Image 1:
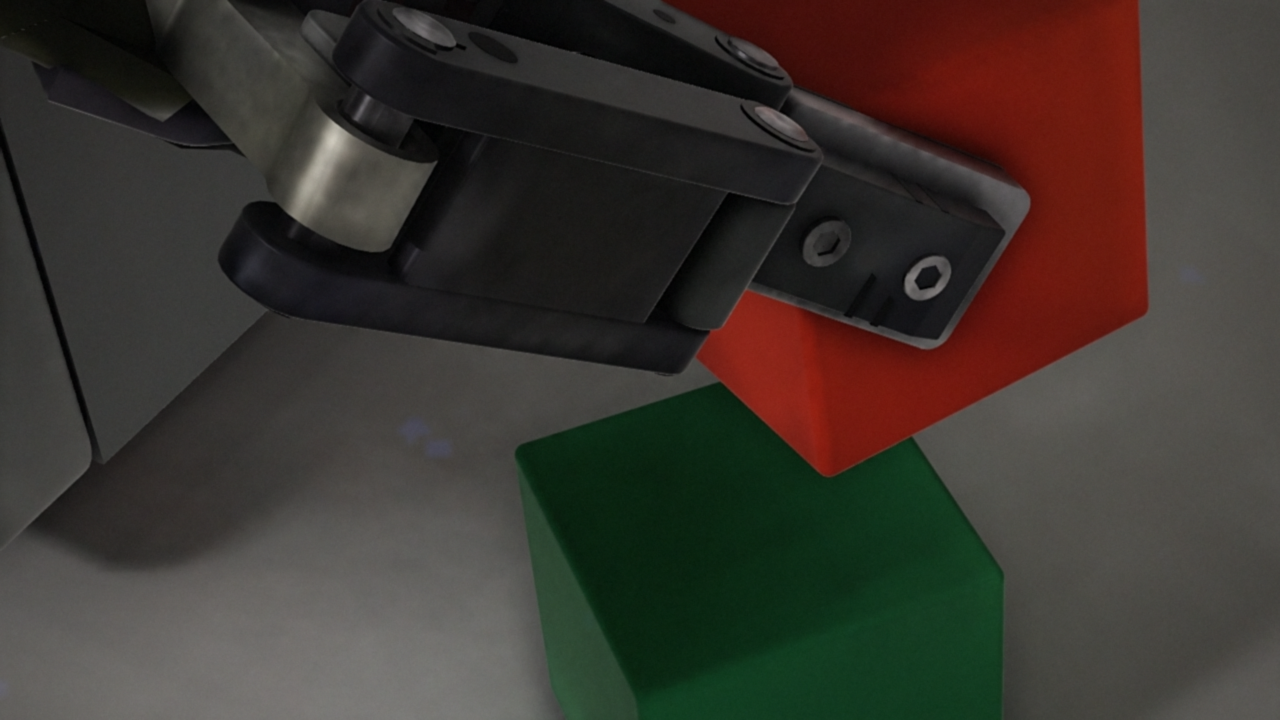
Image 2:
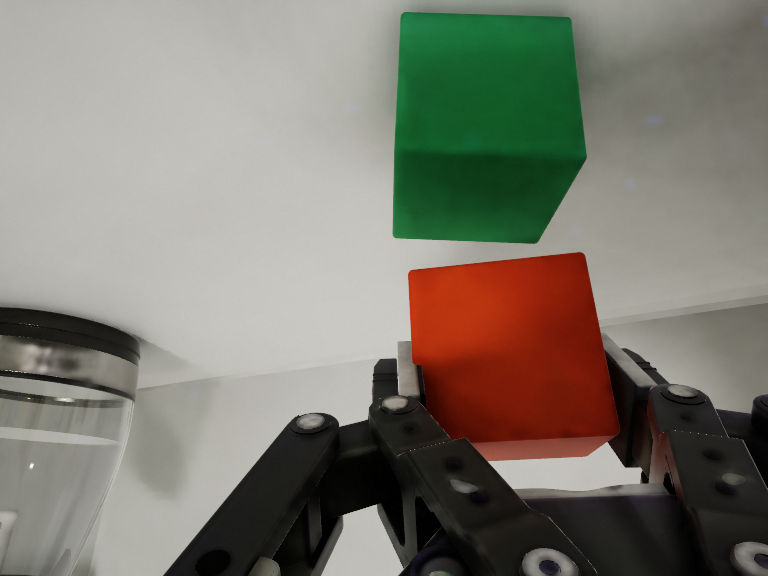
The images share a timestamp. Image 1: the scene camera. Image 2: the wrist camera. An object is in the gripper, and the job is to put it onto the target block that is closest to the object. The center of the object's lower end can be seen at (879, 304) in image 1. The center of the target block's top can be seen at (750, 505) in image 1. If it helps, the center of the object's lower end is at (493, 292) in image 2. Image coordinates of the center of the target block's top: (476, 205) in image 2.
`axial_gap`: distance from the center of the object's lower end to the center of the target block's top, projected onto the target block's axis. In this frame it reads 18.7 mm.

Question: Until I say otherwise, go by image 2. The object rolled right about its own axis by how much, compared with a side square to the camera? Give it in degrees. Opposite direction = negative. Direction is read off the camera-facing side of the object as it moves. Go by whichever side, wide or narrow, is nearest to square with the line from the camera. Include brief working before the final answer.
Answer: Across its leading end, its midline runs from (417, 300) to (573, 285)
Square to the camera, that would run from (418, 301) to (573, 283)
So it's rolled about 3° right
=> 3
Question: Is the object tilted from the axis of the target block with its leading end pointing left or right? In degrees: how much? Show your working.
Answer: Leading end at (493, 292)
30 mm back along its center line: (504, 384)
If it were straight, that would be at (496, 385)
The difference has a component of 8.0 px right
At about 3.39 px/mm, that's 8.0 / 3.39 = 2.4 mm
Its rear end leans asin(2.4 / 30) = 5° that way, so its leading end points left
=> Left, 5°
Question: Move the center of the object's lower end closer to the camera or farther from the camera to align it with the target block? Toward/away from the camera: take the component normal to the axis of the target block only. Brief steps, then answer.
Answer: Image 2: leading end at (493, 292), target block at (476, 205)
Image 1: leading end at (879, 304), target block at (750, 505)
Let g be the gap along the axis, d the offset away from image 2's camera, and s the offset to the right in image 2
s ≈ 4.7 mm
In image 2 it looks 28.2 mm out along the axis: 0.86 g + 0.51 d - 0.01 s = 28.2
In image 1 it looks 18.6 mm across the axis (right is positive): 0.87 d - 0.49 s = 18.6
Solving: g = 18.6 mm, d = 24.0 mm
=> Closer
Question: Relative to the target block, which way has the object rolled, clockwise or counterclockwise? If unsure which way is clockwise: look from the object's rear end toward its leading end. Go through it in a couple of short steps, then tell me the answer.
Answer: Across its leading end, its midline runs from (417, 300) to (573, 285)
Matched to the target block, that would run from (417, 294) to (570, 290)
So it's rolled about 11° counterclockwise
=> Counterclockwise
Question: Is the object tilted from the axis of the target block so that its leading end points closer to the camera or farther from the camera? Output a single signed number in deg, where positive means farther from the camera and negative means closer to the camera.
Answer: 1
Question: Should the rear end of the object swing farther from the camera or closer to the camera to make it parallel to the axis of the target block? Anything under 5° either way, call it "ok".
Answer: ok
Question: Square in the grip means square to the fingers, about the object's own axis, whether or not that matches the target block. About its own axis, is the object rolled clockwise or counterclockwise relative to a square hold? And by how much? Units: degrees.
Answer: Counterclockwise, 8°
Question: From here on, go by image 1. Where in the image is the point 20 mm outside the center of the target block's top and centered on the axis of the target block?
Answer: (741, 391)
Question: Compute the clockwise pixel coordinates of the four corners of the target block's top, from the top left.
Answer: (509, 442), (849, 335), (1009, 573), (637, 699)
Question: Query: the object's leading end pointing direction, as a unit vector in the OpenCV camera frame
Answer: [0.14, 0.77, 0.62]
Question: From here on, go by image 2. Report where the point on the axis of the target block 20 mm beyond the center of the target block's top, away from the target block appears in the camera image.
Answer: (477, 266)
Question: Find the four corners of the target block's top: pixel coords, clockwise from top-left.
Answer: (393, 151), (589, 158), (537, 245), (391, 239)
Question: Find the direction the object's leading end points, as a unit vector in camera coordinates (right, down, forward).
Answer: [-0.03, -0.91, 0.40]
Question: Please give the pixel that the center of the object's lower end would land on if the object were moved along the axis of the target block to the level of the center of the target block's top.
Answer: (492, 241)
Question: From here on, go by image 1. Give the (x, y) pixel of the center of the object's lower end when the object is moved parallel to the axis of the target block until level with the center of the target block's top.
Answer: (883, 410)
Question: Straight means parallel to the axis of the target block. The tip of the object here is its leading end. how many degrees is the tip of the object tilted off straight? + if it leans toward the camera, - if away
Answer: +3°
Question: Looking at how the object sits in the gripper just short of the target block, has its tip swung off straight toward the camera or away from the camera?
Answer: Its tip has swung 3° toward the camera.
